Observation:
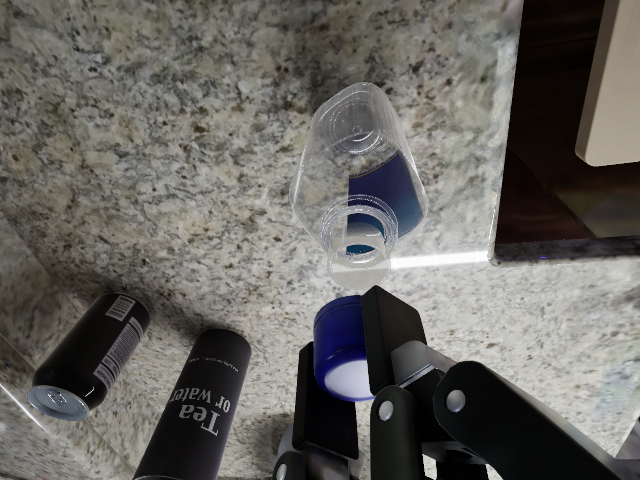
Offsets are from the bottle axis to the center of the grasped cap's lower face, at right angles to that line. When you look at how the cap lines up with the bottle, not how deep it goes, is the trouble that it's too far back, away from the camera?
Yes

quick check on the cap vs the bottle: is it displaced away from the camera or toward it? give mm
away from the camera, 13.4 mm

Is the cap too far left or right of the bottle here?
left

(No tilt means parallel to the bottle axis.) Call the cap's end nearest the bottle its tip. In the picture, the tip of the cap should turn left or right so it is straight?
right
